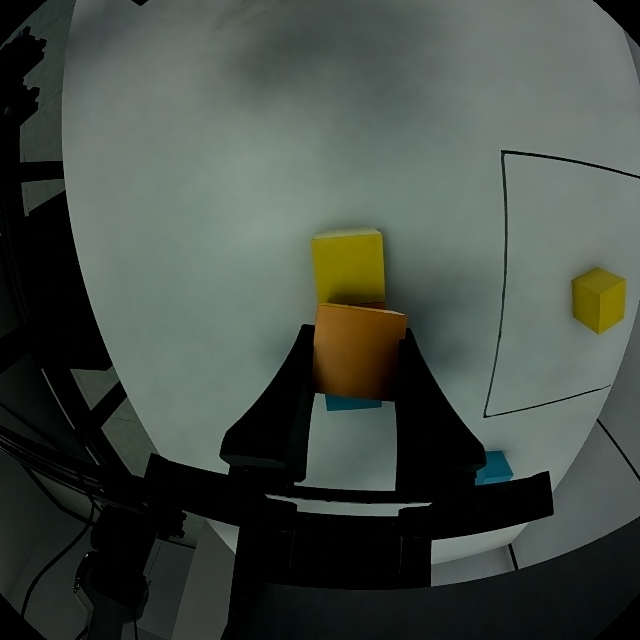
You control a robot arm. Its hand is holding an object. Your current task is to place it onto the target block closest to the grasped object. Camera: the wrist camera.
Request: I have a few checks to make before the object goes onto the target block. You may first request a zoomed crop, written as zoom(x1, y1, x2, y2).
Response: zoom(240, 240, 430, 430)
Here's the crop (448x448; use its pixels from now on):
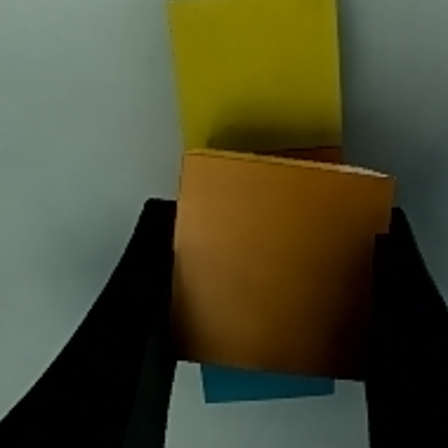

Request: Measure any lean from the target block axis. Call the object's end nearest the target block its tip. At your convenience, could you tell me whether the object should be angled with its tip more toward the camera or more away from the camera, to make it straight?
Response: Toward

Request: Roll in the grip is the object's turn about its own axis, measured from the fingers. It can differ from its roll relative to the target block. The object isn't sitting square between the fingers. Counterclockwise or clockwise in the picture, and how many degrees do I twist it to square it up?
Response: Counterclockwise, 5°

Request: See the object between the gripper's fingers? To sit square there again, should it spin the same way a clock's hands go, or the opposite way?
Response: It should spin the opposite way to a clock's hands, by 5°.

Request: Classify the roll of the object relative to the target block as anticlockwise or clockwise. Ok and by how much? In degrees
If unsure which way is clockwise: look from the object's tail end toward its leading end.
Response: Clockwise, 12°

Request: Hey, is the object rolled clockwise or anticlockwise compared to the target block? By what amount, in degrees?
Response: Clockwise, 12°

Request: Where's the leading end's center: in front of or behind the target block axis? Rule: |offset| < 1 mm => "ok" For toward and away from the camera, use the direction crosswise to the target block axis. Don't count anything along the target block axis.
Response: In front

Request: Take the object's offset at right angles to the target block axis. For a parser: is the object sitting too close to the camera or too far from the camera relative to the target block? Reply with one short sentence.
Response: It is too close to the camera.
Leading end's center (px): (269, 238)
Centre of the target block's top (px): (268, 224)
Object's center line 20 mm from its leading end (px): (272, 253)
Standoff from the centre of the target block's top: 13 mm
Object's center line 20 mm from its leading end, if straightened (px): (274, 281)
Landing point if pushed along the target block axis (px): (266, 215)
